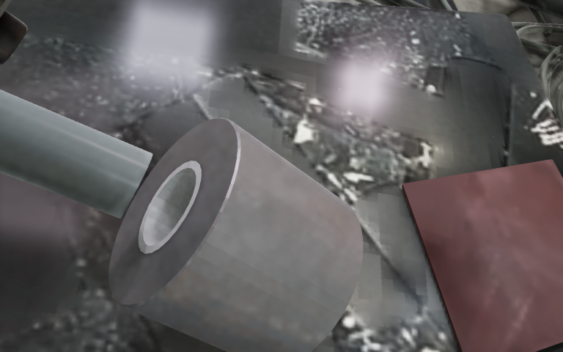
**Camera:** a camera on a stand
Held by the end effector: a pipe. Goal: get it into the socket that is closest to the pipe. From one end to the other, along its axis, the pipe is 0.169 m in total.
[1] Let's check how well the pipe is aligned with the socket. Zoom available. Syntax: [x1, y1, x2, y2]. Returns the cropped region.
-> [0, 22, 330, 352]
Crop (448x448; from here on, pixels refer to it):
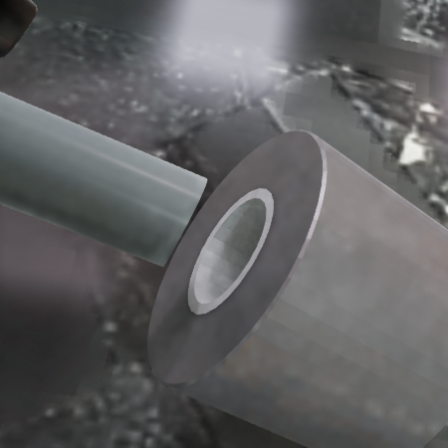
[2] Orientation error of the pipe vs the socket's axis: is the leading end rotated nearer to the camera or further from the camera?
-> nearer
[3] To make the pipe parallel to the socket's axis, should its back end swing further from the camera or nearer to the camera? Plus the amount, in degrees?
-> nearer, 13 deg
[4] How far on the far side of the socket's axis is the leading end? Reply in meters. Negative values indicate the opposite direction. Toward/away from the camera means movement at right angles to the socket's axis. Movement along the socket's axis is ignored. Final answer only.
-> -0.001
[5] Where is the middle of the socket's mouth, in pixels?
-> (229, 249)
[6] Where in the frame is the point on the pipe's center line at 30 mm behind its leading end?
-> (50, 169)
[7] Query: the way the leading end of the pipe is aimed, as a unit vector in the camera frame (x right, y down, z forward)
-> [0.87, 0.38, 0.32]
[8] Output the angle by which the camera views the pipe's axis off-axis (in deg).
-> 84 deg
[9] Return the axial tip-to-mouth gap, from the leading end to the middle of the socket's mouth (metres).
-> 0.012 m
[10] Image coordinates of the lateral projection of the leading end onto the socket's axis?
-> (186, 224)
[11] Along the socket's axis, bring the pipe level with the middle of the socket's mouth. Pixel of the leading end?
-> (231, 248)
